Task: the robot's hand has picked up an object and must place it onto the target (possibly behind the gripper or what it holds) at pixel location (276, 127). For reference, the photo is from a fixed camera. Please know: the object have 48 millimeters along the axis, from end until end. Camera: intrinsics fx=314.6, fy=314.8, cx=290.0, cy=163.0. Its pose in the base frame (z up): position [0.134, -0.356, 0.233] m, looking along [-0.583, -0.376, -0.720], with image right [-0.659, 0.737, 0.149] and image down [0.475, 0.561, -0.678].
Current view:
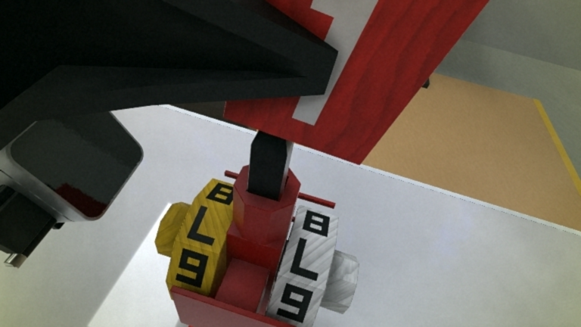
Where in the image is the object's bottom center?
[298, 120]
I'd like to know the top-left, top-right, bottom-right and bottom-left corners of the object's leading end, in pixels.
[242, 77], [361, 121], [359, 166], [222, 118]
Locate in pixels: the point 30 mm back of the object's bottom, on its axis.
[340, 26]
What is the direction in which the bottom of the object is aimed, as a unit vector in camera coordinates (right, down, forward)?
[-0.29, 0.59, 0.76]
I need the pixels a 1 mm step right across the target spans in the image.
3.2
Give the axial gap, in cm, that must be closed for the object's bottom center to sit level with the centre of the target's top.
0.6 cm
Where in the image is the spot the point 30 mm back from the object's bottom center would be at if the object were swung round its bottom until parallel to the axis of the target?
[320, 16]
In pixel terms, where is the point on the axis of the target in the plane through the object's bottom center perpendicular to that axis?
[278, 111]
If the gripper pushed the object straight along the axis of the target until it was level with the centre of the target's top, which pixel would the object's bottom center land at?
[295, 135]
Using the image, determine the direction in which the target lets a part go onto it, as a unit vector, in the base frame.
[0.00, 0.00, -1.00]
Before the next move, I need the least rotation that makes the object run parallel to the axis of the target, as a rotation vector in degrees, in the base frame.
[10, 2, 0]
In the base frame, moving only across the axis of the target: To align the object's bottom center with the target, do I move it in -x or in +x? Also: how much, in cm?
+x, 0.2 cm
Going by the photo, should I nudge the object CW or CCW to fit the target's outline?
Nudge it 10° CW.
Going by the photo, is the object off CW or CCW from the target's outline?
It's off 10° CCW.
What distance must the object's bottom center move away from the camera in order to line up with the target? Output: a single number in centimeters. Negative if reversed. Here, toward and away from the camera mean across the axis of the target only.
0.2
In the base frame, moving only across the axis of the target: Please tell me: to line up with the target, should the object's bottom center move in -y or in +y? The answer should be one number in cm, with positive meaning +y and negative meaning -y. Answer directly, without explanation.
-0.7
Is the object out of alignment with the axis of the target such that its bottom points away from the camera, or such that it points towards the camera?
away
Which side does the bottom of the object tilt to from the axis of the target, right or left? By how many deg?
left, 9°
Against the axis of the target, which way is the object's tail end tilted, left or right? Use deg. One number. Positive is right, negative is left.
9
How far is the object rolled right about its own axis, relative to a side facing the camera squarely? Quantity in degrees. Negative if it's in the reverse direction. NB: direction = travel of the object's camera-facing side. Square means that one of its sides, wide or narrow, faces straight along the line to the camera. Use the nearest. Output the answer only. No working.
7
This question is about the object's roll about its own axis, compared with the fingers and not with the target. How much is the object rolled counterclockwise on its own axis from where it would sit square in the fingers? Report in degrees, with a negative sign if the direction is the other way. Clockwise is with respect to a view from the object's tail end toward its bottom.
2
